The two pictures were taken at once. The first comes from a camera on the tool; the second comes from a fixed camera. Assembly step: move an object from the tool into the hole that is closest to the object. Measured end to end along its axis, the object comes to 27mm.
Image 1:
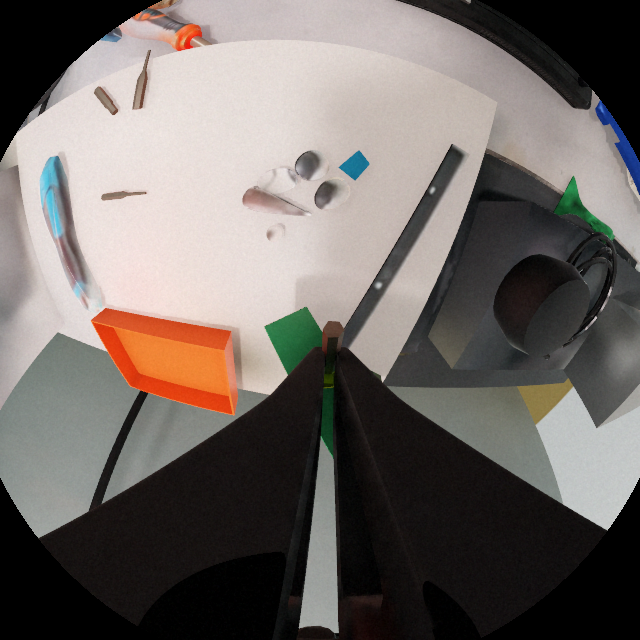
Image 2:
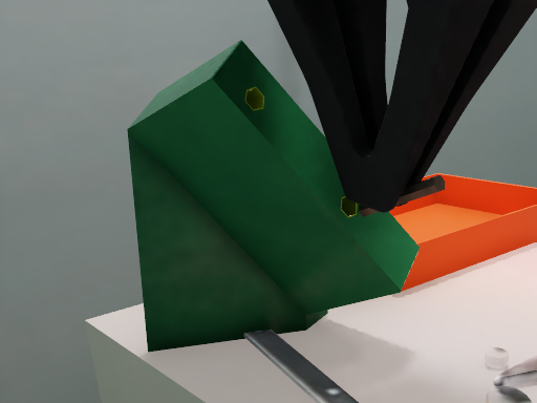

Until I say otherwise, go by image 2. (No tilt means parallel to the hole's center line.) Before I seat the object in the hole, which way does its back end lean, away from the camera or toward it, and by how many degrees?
Toward the camera, by 2 degrees.

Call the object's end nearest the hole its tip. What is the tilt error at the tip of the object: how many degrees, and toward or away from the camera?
2° away from the camera

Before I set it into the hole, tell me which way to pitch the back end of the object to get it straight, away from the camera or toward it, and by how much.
Away from the camera by 2°

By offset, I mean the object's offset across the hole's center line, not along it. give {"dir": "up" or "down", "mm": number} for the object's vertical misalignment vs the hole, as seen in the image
{"dir": "down", "mm": 2}

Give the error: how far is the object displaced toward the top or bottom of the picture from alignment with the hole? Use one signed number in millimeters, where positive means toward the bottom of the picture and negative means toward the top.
+2 mm
